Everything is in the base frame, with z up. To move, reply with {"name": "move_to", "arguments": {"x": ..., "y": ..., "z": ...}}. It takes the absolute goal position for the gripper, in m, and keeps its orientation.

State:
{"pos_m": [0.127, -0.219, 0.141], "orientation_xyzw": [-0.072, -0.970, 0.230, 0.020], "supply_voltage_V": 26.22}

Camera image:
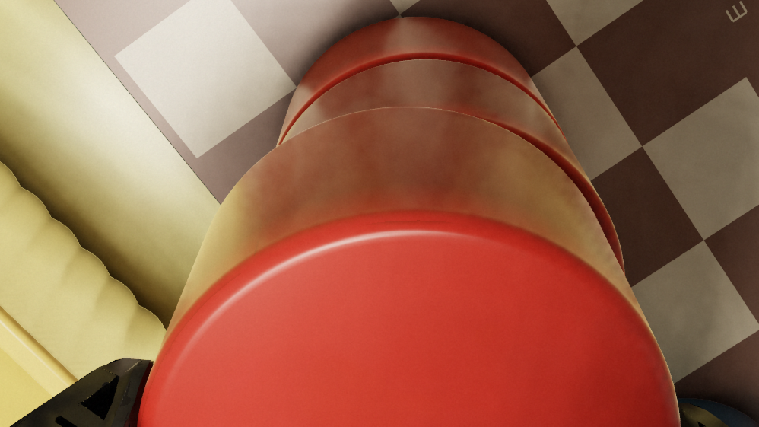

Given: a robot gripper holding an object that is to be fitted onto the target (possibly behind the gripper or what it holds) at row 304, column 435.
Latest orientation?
[-0.072, -0.970, 0.230, 0.020]
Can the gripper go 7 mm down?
{"name": "move_to", "arguments": {"x": 0.127, "y": -0.219, "z": 0.134}}
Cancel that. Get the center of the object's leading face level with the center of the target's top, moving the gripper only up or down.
{"name": "move_to", "arguments": {"x": 0.127, "y": -0.219, "z": 0.133}}
